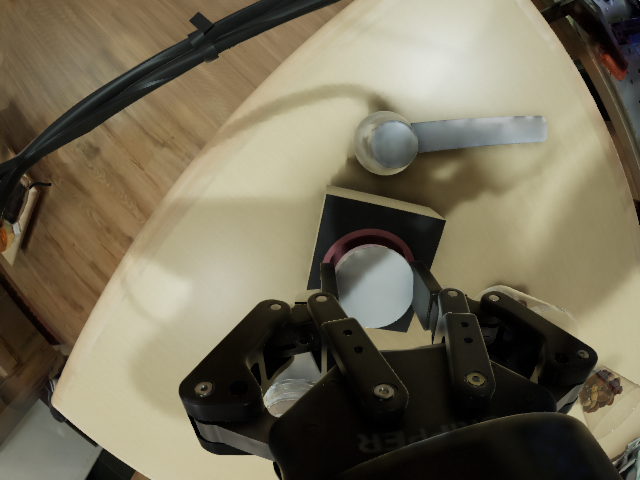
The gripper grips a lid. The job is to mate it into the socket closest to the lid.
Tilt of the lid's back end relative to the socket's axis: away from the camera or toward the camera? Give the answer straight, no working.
toward
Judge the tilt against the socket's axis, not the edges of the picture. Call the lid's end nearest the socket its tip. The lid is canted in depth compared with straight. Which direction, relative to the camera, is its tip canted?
Away from the camera
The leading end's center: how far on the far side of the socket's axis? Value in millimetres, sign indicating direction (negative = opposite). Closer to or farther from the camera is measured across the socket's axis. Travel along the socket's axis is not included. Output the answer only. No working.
+0.5
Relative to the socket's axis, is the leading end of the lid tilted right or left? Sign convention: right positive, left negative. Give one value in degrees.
-5
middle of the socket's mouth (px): (368, 274)
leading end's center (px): (370, 282)
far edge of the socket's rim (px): (377, 308)
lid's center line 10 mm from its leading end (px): (373, 285)
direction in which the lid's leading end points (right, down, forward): [0.01, -0.05, 1.00]
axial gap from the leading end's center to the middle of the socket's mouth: 9.3 mm
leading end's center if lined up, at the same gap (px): (370, 281)
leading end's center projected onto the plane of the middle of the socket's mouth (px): (368, 275)
